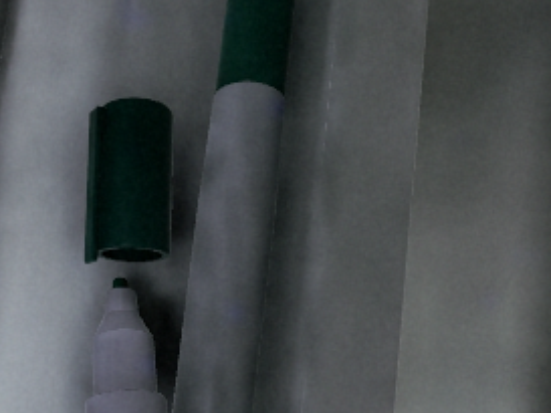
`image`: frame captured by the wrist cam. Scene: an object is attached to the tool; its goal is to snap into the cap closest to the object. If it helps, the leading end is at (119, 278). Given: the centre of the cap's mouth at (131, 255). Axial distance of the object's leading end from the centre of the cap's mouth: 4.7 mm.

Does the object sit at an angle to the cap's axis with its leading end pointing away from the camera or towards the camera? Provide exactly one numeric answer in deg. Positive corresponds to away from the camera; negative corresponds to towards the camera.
+19

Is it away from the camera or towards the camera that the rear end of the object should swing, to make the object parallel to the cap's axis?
Away

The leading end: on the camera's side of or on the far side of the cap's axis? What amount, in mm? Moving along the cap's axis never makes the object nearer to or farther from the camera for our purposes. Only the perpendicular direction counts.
Far side, 4.4 mm

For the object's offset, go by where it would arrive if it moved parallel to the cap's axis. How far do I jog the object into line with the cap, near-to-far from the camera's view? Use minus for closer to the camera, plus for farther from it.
-4.4 mm

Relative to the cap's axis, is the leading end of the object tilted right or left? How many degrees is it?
Left, 4 deg

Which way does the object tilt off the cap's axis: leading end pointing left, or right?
Left
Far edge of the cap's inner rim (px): (131, 261)
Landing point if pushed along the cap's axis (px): (120, 258)
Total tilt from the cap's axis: 19 deg
